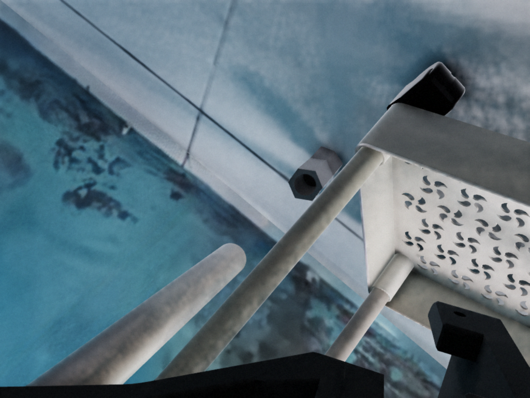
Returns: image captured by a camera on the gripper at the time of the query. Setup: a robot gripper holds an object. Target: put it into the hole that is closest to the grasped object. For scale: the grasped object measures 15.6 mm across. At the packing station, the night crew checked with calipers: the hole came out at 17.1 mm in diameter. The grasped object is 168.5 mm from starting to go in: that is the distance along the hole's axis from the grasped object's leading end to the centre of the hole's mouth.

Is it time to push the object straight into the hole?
No. Tilt the object's rear end 3° left and 7° down in the image, pivoting on its leading end. Then push it straight in.
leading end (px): (231, 258)
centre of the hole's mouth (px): (305, 184)
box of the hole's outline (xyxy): [294, 173, 316, 195]
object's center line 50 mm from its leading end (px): (197, 286)
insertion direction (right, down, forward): [0.28, -0.24, 0.93]
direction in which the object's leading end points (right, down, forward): [0.22, -0.13, 0.97]
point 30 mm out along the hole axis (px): (296, 193)
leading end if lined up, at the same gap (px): (231, 258)
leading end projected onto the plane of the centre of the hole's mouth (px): (304, 184)
